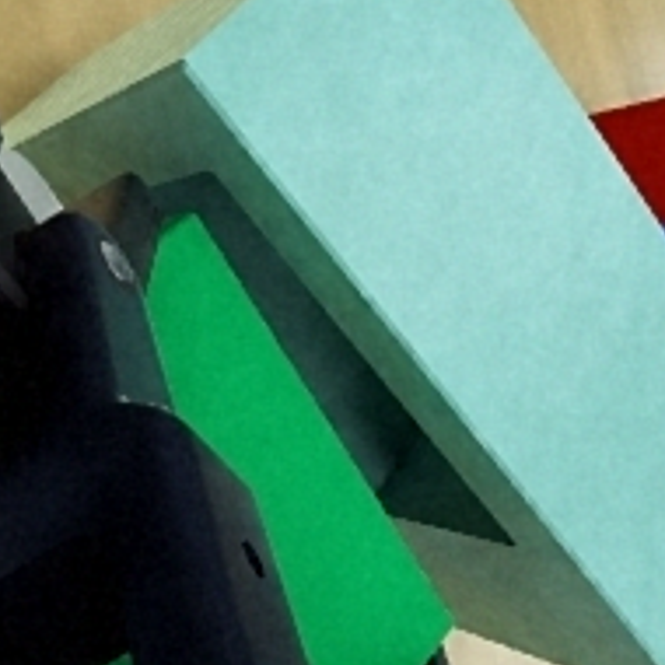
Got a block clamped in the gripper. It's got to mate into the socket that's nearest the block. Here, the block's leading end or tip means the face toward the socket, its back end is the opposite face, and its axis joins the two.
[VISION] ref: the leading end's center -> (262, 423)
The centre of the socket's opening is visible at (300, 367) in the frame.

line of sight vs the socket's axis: 69°
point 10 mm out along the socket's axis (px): (256, 421)
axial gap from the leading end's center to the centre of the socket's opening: 10 mm
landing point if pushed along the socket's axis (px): (308, 367)
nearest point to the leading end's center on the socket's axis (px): (255, 423)
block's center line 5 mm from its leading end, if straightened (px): (238, 452)

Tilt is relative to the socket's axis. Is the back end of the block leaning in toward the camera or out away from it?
toward

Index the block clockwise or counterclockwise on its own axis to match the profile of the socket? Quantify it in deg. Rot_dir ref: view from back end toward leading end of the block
0°

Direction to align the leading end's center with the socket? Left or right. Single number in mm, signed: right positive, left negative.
-1

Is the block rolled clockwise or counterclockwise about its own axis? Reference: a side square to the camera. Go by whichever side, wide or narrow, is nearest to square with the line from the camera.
clockwise

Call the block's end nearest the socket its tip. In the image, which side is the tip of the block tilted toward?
Right
